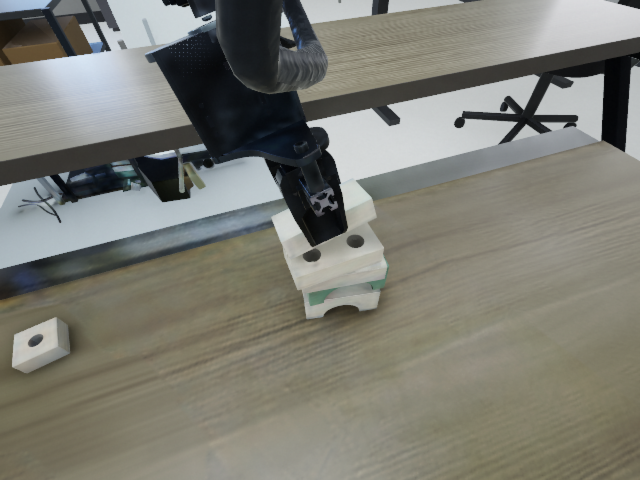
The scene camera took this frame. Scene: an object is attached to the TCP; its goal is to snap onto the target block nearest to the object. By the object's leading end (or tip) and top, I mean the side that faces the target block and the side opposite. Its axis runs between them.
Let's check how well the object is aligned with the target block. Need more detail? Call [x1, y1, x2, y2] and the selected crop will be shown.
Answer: [190, 150, 410, 370]
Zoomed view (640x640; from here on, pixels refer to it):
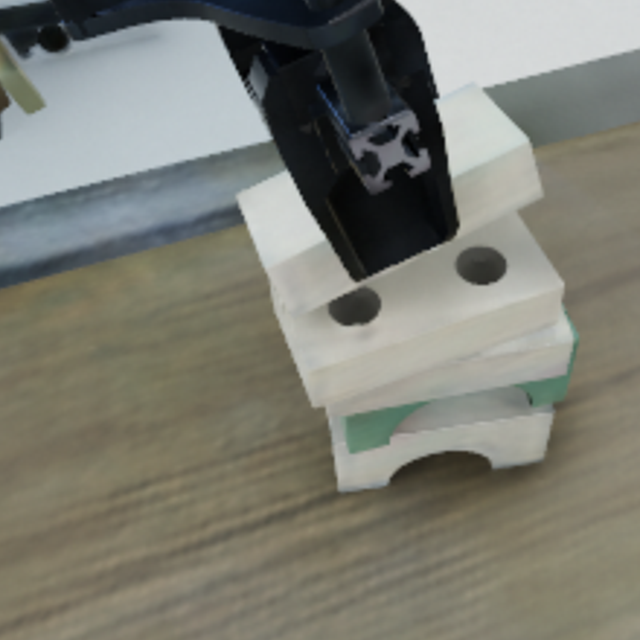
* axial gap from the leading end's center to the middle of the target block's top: 9.5 mm
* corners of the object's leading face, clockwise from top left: [261, 244], [489, 134], [547, 196], [292, 321]
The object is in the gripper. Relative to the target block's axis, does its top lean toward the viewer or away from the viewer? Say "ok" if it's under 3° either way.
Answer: away
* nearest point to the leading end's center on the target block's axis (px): [414, 248]
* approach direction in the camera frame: [0.03, 0.65, 0.76]
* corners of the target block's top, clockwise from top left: [264, 268], [506, 194], [569, 285], [306, 372]
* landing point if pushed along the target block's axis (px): [397, 250]
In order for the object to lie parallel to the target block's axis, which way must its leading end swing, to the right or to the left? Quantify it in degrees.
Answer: 16° left
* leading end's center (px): [397, 221]
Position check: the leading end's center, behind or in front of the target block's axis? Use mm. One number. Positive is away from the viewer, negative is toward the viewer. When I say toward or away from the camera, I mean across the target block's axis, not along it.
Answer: 7.8
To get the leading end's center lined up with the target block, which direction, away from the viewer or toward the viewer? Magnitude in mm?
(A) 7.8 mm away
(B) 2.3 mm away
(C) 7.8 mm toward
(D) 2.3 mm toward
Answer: C
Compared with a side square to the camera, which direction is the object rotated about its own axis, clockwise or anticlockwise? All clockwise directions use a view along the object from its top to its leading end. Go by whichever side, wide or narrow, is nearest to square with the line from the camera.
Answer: anticlockwise
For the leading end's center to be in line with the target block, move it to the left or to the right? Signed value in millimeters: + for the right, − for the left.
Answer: 3.7
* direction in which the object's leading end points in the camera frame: [0.31, 0.71, 0.63]
